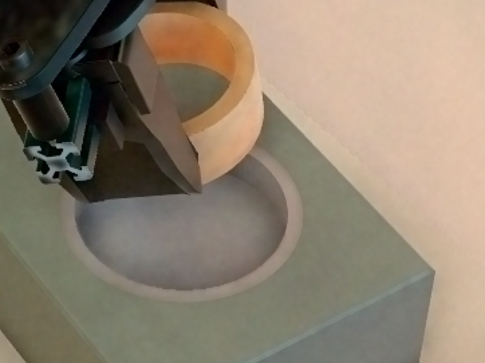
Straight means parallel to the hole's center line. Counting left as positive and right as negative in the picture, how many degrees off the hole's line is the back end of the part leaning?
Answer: 10.1°

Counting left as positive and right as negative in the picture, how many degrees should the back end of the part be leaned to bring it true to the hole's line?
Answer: -10.1°

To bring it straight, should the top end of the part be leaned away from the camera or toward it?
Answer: Lean it 4.2 degrees away from the camera.

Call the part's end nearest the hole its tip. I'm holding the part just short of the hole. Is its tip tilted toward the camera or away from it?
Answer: Away from the camera.

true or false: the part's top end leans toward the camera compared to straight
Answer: true

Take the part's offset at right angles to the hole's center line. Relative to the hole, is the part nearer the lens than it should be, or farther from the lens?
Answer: Farther

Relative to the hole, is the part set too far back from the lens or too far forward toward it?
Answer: Too far back from the lens, 15.3 mm.

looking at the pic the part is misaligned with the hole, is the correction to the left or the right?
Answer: to the right
